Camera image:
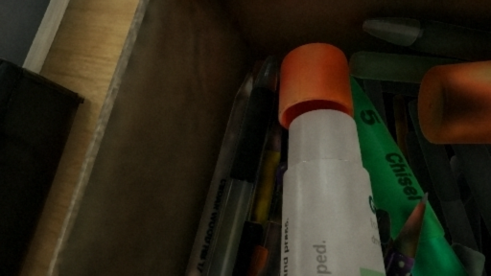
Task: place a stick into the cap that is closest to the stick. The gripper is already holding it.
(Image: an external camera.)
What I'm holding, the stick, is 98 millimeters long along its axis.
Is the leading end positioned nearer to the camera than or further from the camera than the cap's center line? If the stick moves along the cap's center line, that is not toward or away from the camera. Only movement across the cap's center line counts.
further

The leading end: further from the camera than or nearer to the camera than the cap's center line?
further

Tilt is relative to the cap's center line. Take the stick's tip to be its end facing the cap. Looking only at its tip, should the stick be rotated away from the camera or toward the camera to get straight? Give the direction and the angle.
Toward the camera, 6.7°

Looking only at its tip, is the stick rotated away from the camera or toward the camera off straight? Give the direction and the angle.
Away from the camera, 6.7°

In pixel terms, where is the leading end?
(321, 130)

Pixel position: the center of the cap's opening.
(314, 118)

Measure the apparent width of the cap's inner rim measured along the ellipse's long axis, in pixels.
68 px

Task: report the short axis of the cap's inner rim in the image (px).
34 px

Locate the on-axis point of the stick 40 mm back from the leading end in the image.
(328, 246)

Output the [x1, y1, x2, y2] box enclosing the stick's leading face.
[288, 109, 356, 147]

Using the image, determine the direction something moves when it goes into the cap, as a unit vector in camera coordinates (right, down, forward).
[0.09, -0.89, 0.45]

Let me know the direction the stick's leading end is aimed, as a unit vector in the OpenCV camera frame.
[0.10, -0.83, 0.55]

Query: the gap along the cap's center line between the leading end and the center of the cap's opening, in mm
3.6 mm

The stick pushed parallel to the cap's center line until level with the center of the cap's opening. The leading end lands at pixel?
(321, 121)
